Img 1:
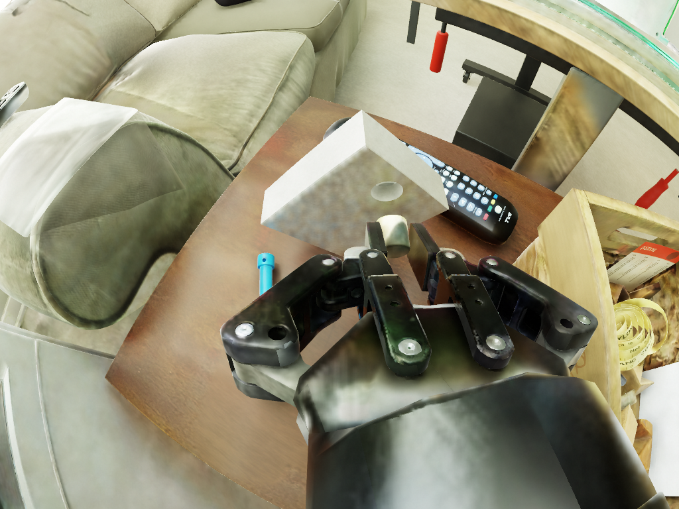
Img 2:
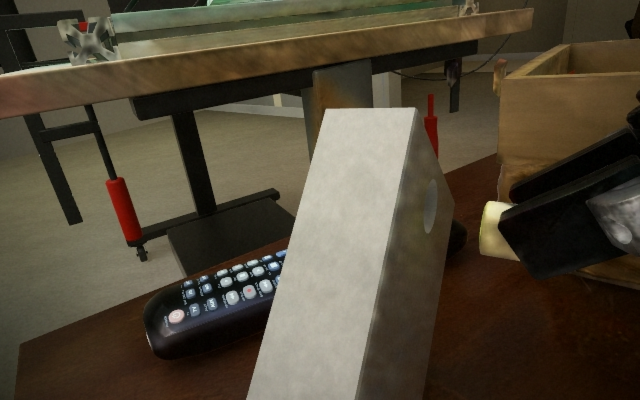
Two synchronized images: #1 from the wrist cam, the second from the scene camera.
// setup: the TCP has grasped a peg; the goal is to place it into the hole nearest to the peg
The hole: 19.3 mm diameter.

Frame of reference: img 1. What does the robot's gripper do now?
Shift the peg 6.7 mm to the near side. Then push it straight in.
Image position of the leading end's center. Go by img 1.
(390, 221)
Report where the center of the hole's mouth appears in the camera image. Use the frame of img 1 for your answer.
(387, 191)
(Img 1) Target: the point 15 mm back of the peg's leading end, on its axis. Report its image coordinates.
(393, 244)
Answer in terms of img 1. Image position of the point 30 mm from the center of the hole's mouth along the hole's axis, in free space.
(392, 235)
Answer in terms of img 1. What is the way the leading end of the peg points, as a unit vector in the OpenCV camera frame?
[-0.02, -0.91, 0.42]
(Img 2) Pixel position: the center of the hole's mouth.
(430, 206)
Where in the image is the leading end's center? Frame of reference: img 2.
(482, 227)
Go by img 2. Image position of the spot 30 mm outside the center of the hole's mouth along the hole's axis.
(526, 216)
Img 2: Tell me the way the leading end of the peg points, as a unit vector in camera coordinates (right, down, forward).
[-0.88, -0.12, 0.47]
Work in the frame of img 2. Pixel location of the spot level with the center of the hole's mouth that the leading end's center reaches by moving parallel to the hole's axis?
(431, 221)
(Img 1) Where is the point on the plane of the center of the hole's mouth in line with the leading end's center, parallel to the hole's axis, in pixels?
(387, 198)
